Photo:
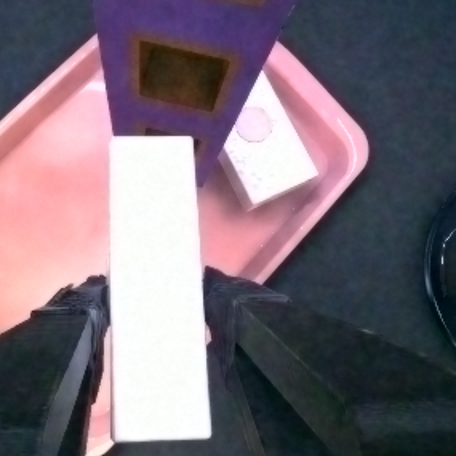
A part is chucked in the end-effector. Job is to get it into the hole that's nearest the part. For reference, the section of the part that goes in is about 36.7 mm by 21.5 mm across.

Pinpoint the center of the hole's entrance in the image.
(179, 80)
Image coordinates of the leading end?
(148, 163)
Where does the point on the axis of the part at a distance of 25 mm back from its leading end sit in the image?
(151, 249)
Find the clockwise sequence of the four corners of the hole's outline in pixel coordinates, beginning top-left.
(139, 39), (230, 60), (212, 112), (139, 95)
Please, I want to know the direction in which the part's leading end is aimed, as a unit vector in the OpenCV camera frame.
[-0.03, -0.94, 0.35]
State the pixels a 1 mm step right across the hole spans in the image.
3.4
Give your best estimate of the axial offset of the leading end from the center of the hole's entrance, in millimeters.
27.4
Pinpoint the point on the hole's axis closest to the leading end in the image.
(158, 167)
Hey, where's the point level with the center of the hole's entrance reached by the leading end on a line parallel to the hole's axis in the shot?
(170, 75)
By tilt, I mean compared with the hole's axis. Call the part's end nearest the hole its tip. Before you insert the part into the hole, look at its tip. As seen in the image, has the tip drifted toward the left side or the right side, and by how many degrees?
The left side, 15 degrees
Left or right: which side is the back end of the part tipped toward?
Right
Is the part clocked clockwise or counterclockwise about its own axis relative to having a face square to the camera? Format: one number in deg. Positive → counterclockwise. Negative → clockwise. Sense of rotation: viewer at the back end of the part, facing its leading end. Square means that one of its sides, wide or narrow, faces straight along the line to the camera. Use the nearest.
-3
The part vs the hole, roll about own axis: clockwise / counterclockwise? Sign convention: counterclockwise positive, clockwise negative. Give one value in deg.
-1
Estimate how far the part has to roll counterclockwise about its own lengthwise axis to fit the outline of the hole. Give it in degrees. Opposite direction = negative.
1
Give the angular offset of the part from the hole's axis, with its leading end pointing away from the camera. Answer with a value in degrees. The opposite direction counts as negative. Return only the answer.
9
